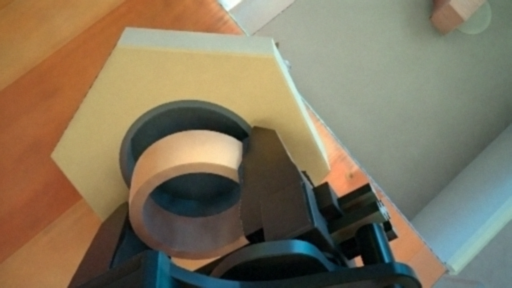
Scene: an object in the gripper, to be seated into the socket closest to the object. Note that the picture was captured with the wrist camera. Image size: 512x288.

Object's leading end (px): [197, 180]
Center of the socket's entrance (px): [192, 165]
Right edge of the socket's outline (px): [257, 172]
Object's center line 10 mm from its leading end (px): [198, 202]
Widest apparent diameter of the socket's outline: 132 px
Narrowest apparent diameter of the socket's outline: 110 px
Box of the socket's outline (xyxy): [126, 106, 257, 216]
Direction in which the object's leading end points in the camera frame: [-0.11, -0.61, 0.78]
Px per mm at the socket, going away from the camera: 2.6
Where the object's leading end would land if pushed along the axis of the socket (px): [198, 171]
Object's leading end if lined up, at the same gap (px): [191, 174]
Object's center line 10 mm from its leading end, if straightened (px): [195, 199]

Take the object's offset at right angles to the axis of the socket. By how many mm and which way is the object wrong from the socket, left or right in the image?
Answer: 2 mm right

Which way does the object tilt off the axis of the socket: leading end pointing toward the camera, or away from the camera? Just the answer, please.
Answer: Toward

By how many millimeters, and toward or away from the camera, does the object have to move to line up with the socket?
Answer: 2 mm toward the camera.

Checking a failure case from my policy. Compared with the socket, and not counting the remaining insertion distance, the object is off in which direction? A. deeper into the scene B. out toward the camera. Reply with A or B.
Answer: A

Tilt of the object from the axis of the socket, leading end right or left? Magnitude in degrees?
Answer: 5° left

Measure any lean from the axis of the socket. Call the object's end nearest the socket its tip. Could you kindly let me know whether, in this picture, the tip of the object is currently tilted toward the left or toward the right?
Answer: The tip is tilted toward the left.
